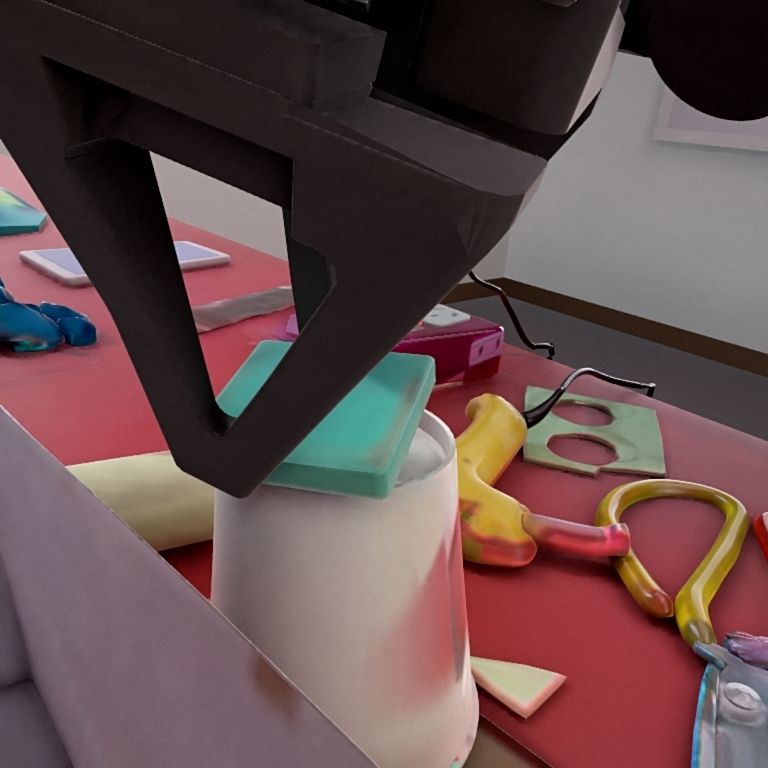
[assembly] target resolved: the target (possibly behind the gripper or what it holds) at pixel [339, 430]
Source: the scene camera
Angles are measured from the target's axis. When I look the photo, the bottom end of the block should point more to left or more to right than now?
left
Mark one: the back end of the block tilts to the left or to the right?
left
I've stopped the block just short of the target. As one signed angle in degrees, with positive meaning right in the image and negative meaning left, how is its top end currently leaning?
-4°
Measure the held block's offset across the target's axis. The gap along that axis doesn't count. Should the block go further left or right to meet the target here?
right
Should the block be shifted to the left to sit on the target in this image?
No
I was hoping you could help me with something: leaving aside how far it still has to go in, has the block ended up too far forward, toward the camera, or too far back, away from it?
forward
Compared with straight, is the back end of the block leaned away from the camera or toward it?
Toward the camera
